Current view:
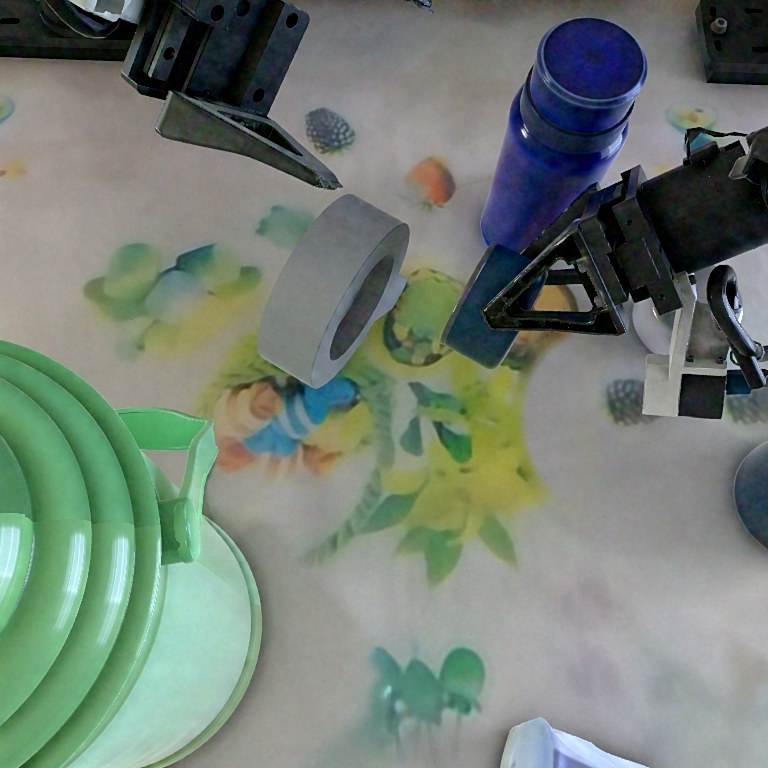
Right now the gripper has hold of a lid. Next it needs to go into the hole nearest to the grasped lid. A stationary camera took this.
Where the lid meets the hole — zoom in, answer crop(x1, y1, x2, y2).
crop(260, 40, 650, 430)
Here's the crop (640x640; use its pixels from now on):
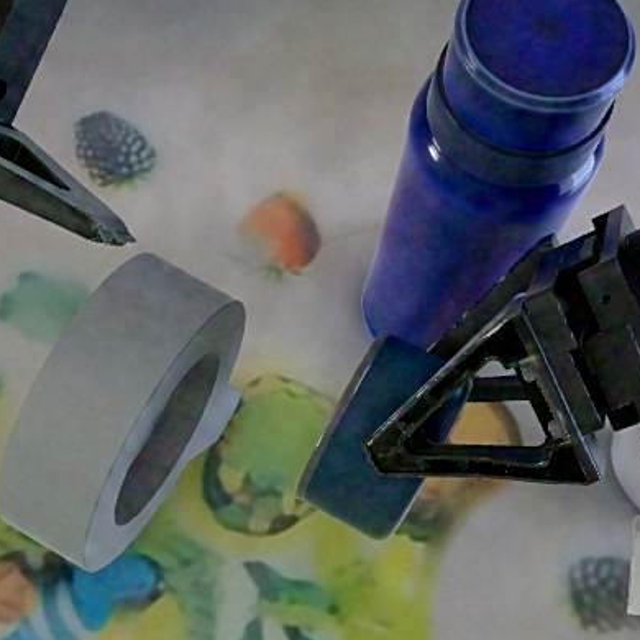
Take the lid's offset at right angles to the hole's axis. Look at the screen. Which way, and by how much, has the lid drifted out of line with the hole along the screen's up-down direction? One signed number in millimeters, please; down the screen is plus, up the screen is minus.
-40 mm
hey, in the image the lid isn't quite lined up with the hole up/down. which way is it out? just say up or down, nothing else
up
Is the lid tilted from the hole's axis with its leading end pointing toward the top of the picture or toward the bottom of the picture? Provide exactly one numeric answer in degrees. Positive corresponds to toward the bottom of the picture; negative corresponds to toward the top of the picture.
1
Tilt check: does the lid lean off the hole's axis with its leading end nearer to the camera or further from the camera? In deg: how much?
3° nearer
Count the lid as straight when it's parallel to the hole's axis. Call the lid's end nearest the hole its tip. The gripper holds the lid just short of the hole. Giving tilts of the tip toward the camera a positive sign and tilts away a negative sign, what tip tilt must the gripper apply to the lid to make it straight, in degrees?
-3°
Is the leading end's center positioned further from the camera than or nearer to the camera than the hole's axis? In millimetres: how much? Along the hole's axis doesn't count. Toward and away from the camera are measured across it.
Can't tell exactly from this view: somewhere between 2 mm nearer and 11 mm further. A closer look or another angle would help.
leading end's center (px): [337, 413]
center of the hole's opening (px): [167, 439]
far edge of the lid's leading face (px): [340, 418]
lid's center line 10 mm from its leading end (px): [361, 425]
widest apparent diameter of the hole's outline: 199 px
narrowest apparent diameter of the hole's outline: 42 px
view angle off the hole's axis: 78°
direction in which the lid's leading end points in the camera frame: [-0.87, -0.48, 0.09]
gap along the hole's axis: 51 mm
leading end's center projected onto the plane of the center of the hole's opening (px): [222, 348]
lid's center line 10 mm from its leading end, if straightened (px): [360, 426]
